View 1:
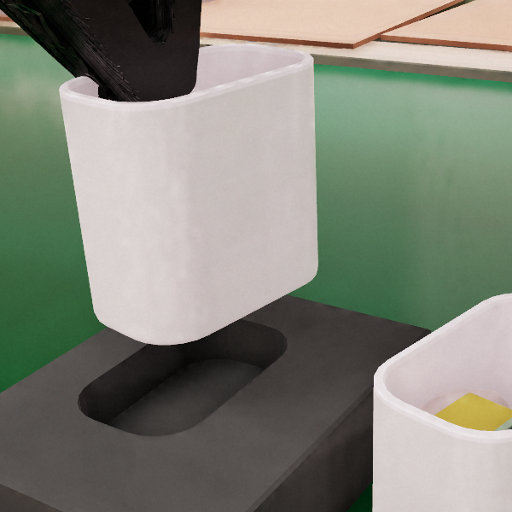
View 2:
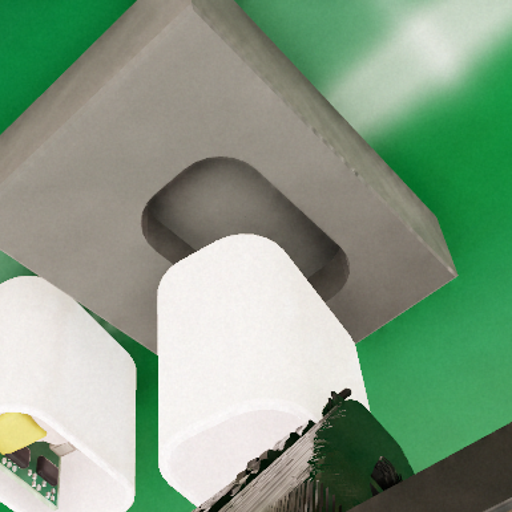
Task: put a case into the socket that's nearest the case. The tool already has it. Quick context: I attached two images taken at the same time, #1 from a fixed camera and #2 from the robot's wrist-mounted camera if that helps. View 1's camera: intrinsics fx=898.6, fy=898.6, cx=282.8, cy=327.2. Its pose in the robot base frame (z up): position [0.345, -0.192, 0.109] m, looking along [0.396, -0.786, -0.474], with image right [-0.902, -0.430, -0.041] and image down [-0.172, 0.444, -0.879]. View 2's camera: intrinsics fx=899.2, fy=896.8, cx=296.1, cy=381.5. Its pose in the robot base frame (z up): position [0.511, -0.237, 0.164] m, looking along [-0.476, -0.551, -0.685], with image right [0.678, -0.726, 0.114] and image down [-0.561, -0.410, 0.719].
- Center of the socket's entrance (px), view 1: [187, 369]
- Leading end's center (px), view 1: [210, 291]
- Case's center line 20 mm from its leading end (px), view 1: [201, 192]
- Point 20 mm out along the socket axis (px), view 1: [177, 277]
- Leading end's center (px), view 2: [260, 322]
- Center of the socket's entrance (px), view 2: [249, 249]
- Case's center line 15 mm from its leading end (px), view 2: [267, 376]
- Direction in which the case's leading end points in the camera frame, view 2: [-0.11, -0.72, 0.69]
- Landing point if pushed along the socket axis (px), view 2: [254, 272]
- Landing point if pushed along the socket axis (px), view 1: [216, 361]
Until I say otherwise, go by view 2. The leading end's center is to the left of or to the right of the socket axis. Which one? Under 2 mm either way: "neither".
neither
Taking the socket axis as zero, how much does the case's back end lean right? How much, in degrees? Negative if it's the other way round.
-0.2
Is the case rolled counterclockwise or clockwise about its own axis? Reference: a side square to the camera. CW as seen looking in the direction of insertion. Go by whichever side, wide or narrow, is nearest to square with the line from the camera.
Counterclockwise
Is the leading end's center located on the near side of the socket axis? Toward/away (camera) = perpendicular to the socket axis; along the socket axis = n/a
No
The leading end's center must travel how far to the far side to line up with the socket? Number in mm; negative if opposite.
-6.2
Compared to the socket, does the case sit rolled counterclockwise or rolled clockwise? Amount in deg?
10.1° clockwise
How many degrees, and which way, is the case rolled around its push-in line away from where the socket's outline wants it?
10.1° clockwise.
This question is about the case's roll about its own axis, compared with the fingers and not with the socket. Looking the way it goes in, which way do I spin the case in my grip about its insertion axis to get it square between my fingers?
Counterclockwise
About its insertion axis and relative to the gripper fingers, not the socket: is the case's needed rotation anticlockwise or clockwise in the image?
anticlockwise
